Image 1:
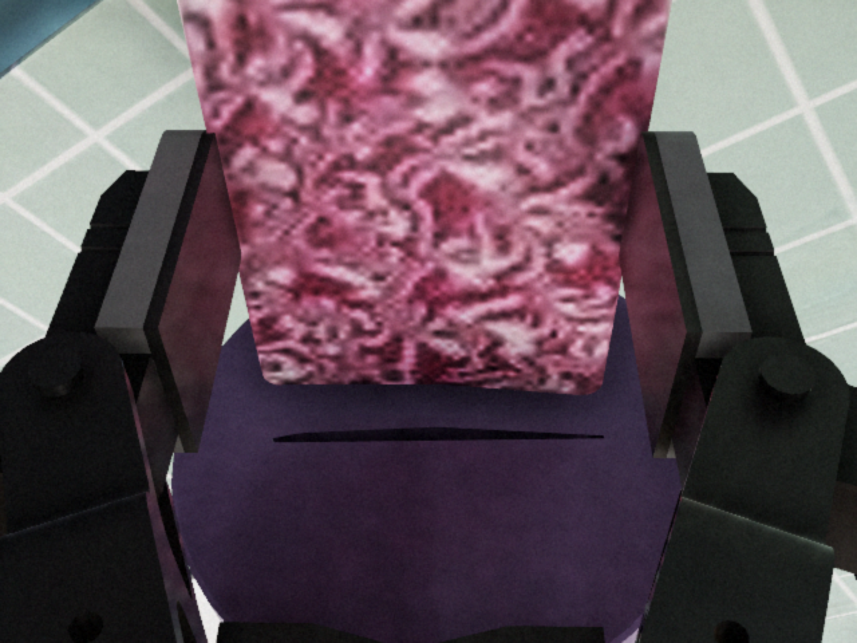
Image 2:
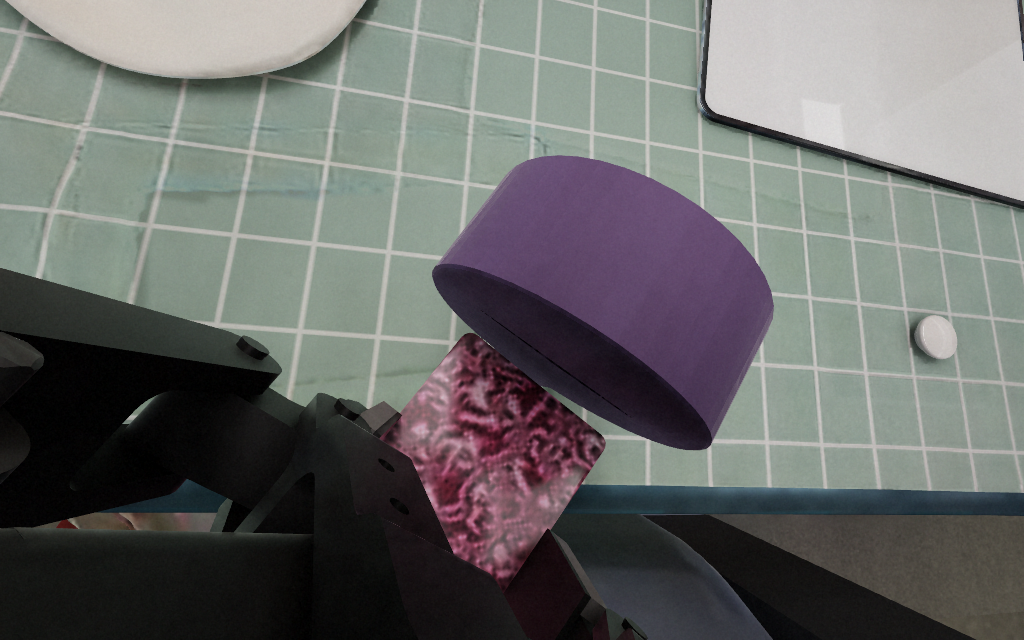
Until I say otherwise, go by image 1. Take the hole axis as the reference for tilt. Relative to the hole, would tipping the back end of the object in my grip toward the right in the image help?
No
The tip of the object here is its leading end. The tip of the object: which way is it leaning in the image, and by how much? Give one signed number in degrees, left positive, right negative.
3.8°
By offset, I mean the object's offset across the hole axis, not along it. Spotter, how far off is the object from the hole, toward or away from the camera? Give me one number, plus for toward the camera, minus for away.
-4.6 mm
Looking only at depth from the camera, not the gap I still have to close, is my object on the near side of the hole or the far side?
It's on the far side.
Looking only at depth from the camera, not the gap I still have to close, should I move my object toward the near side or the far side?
Toward the near side.
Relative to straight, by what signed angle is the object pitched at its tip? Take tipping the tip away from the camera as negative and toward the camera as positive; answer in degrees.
+3.6°
